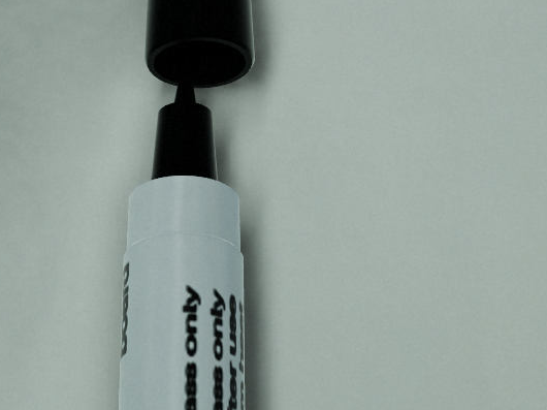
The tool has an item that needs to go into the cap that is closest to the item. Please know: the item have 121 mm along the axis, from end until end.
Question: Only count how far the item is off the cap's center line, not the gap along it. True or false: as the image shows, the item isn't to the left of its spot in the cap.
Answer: False
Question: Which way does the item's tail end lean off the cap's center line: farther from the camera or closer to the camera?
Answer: closer
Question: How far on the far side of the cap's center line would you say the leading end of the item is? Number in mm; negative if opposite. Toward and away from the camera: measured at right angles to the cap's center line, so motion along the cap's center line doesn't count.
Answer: +2.3
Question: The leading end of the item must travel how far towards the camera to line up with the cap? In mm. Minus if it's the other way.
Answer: +2.3
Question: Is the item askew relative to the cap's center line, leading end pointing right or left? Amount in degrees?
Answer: right, 1°
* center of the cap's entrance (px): (199, 63)
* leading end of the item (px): (185, 80)
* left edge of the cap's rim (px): (153, 64)
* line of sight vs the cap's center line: 61°
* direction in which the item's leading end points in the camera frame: [0.02, -0.89, 0.46]
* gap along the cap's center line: 1.5 mm
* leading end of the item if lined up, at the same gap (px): (199, 72)
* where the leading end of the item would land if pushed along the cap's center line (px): (185, 71)
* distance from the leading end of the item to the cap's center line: 3.2 mm
